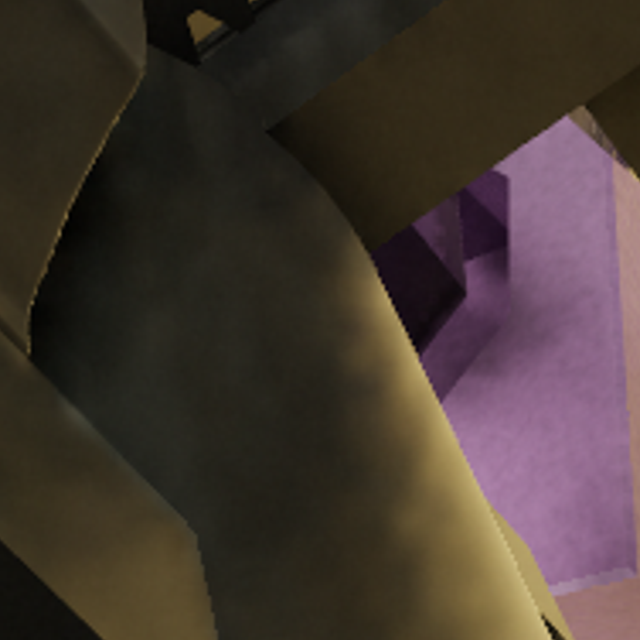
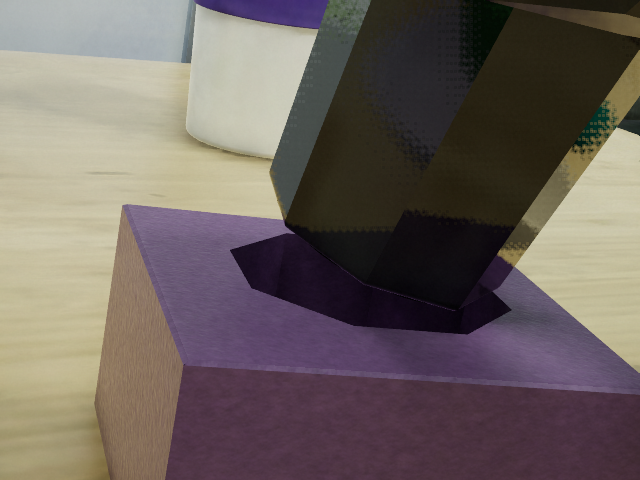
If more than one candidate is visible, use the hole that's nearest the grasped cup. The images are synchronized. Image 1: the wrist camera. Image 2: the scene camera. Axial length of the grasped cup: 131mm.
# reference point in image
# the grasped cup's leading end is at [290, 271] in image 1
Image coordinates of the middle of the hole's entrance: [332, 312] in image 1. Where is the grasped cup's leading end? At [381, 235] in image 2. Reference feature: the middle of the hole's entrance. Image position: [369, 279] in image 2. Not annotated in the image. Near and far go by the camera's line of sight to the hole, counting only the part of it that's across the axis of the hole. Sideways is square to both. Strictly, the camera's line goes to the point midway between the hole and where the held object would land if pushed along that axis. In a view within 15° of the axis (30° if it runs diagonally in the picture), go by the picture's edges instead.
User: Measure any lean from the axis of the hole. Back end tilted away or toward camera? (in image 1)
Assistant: toward

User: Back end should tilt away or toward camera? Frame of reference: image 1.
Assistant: away

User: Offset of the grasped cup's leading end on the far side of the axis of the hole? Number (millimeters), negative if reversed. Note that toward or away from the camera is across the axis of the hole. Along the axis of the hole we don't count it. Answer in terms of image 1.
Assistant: -0.4
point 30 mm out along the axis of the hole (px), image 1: [193, 189]
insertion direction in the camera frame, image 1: [0.69, 0.59, 0.41]
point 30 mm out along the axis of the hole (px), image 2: [397, 142]
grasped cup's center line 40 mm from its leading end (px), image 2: [469, 70]
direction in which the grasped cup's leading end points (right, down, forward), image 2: [-0.41, 0.81, 0.41]
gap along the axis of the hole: 10.0 mm
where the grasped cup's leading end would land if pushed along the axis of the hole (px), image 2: [372, 280]
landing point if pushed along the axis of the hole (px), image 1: [335, 311]

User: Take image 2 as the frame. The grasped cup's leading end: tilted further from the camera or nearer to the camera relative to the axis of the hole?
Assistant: further

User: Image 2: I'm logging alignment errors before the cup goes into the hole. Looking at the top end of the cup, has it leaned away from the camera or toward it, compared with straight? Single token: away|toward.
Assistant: toward
